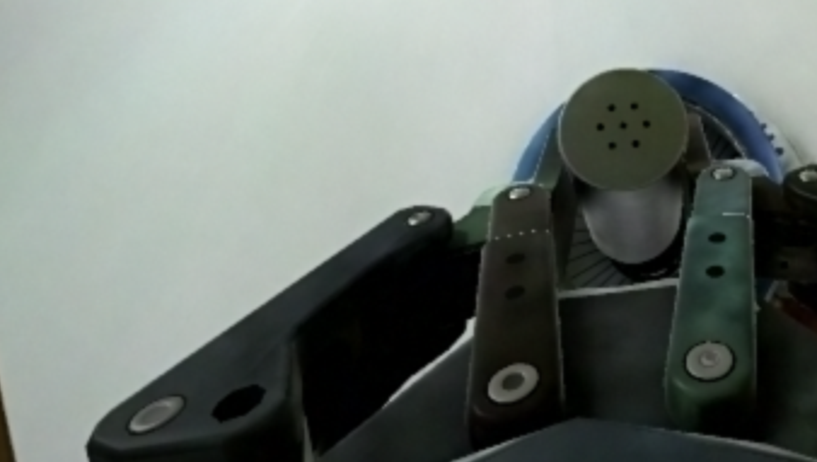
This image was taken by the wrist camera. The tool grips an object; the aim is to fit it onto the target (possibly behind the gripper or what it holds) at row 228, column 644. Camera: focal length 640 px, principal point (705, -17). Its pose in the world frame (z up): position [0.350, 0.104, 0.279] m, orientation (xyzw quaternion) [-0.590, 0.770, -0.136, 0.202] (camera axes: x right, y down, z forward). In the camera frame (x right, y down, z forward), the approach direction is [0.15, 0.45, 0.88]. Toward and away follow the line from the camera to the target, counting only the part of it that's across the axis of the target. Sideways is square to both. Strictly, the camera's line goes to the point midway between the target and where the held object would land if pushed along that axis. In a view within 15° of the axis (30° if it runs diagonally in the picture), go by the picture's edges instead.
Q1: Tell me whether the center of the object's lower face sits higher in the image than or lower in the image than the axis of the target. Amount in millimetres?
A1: higher, 2.6 mm
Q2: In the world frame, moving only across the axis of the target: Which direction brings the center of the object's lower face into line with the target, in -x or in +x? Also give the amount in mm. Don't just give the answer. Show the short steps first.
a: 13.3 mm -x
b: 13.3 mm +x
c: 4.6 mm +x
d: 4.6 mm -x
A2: Move down in the image ≈ 2.6 mm, along [-0.79, 0.61, 0.00]
Move away from the camera ≈ -4.1 mm, along [0.61, 0.79, 0.00]
x: 2.6 × -0.79 + -4.1 × 0.61 = -4.6 mm
Final answer: d
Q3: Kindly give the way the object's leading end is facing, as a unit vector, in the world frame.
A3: [-0.08, 0.23, -0.97]
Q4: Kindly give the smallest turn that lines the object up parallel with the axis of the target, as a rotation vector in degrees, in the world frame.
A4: [-13, -5, 0]
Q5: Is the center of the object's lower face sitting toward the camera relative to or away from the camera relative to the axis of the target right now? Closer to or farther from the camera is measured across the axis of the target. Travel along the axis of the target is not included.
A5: away
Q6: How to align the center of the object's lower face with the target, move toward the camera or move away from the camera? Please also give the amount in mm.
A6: toward, 4.1 mm
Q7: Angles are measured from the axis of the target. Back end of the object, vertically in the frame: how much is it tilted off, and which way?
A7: 12°, up
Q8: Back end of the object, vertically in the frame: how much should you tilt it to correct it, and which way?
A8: 12°, down
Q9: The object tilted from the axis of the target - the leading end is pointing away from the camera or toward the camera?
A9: away
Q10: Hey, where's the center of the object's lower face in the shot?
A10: (634, 213)
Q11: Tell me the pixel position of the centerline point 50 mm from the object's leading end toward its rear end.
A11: (628, 164)
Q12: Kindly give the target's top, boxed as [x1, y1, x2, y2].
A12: [603, 183, 687, 275]
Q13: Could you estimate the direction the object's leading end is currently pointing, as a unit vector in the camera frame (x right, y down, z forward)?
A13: [-0.06, 0.57, 0.82]
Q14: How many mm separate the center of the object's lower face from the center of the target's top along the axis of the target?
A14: Unclear from nearly end-on: about 1 to 26 mm. A look from the side would help.
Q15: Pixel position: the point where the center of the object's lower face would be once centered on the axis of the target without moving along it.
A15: (641, 226)
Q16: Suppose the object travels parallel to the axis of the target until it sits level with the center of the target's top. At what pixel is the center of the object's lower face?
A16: (638, 215)
